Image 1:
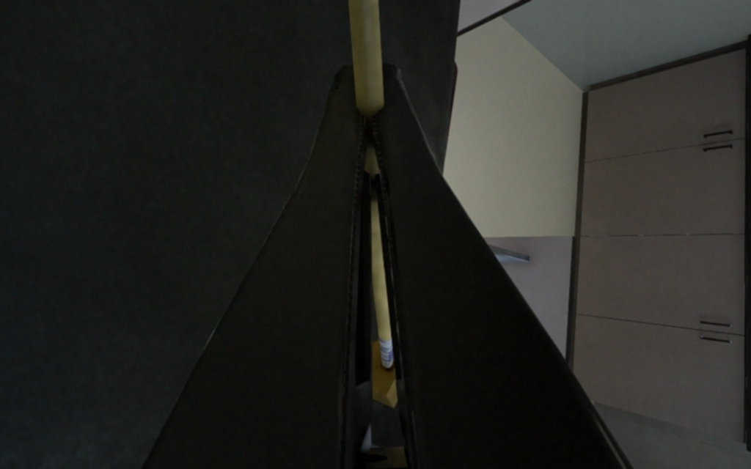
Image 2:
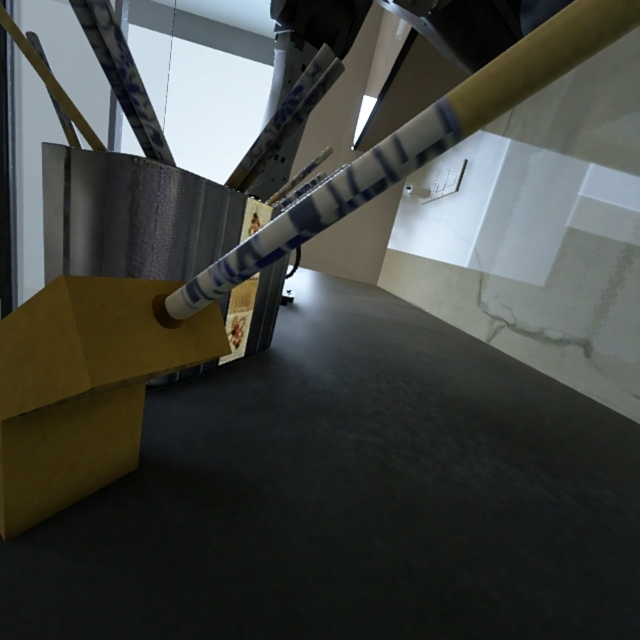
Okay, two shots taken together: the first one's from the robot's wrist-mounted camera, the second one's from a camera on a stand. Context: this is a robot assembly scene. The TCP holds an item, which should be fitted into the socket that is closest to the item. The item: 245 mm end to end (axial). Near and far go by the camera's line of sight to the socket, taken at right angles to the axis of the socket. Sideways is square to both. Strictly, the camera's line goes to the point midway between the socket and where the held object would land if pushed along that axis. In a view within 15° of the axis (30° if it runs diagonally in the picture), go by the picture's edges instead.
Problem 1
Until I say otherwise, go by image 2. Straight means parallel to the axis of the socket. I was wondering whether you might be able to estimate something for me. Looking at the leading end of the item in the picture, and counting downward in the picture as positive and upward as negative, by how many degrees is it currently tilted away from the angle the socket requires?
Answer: +6°
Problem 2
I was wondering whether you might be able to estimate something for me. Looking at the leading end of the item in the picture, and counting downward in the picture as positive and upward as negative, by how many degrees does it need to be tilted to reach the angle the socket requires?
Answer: -6°
